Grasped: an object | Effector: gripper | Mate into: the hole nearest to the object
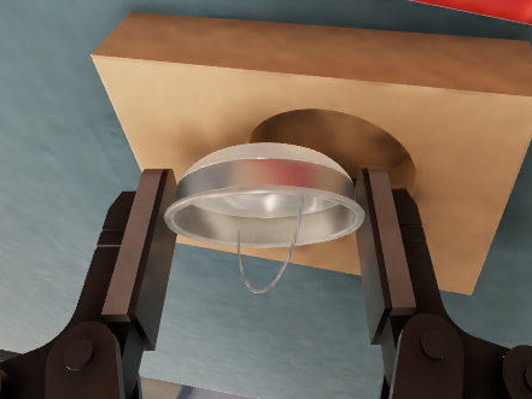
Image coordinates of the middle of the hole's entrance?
(327, 172)

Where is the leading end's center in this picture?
(267, 169)

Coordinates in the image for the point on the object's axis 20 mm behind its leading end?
(265, 244)

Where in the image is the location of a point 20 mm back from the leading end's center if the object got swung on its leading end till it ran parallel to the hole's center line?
(245, 233)

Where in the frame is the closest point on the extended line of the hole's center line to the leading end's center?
(322, 197)

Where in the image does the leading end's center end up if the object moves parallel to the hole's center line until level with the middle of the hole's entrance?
(275, 144)

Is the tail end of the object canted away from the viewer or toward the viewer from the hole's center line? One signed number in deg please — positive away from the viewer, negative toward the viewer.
+15

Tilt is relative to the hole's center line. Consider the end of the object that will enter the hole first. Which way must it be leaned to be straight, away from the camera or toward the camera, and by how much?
Away from the camera, 15°

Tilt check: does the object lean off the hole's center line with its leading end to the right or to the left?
left

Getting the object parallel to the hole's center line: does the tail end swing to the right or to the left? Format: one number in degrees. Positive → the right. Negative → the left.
-16

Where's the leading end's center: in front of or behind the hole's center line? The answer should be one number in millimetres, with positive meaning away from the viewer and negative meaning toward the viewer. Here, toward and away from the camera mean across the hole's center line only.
-5.8

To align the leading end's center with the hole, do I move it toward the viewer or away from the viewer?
away
